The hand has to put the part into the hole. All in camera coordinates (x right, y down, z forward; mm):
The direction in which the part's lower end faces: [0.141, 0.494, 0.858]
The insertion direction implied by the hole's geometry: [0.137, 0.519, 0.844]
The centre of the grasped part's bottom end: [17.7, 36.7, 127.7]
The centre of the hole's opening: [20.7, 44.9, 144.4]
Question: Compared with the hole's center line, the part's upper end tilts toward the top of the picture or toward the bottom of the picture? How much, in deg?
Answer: 2° down
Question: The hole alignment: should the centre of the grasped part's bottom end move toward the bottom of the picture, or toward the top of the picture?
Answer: up
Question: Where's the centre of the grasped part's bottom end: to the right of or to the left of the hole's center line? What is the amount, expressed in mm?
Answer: 0 mm
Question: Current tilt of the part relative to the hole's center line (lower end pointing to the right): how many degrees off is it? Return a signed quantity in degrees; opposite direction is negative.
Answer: 0
